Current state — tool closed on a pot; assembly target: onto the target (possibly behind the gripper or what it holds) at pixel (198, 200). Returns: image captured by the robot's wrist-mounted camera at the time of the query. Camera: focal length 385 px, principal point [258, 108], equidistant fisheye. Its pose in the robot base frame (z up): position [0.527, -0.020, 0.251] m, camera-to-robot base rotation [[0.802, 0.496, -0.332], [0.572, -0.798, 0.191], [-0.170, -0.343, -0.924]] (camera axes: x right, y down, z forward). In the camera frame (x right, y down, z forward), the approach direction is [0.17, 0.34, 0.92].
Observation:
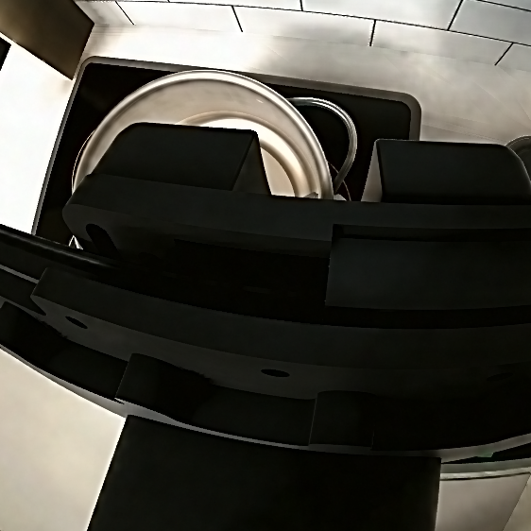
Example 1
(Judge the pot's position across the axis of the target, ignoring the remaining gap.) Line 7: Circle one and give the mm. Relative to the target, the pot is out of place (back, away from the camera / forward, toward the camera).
Forward, toward the camera, 28.9 mm

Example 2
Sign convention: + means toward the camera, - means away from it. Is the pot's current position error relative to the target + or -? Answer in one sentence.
The error is +.

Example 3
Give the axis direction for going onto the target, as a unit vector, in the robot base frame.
[0.00, 0.00, -1.00]

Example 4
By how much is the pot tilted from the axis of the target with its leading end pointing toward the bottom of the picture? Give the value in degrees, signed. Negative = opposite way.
-1

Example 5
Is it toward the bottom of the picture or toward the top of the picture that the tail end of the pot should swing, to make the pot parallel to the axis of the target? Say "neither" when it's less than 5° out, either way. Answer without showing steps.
neither

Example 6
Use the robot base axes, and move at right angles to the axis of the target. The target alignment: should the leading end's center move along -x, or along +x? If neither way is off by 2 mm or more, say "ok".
-x

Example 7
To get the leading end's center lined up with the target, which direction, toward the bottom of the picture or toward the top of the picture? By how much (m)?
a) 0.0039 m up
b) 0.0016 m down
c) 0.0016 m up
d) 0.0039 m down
c

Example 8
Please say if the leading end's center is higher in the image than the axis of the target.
no

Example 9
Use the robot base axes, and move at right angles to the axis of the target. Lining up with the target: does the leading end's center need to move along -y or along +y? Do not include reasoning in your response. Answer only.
-y

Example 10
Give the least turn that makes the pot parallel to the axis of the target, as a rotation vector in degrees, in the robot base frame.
[-1, 0, 0]
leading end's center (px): [219, 211]
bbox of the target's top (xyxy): [28, 61, 412, 372]
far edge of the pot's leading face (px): [144, 182]
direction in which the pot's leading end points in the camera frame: [0.17, 0.33, 0.93]
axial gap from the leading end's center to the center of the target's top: 0.0422 m
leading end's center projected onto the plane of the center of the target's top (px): [237, 216]
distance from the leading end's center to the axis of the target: 0.0290 m
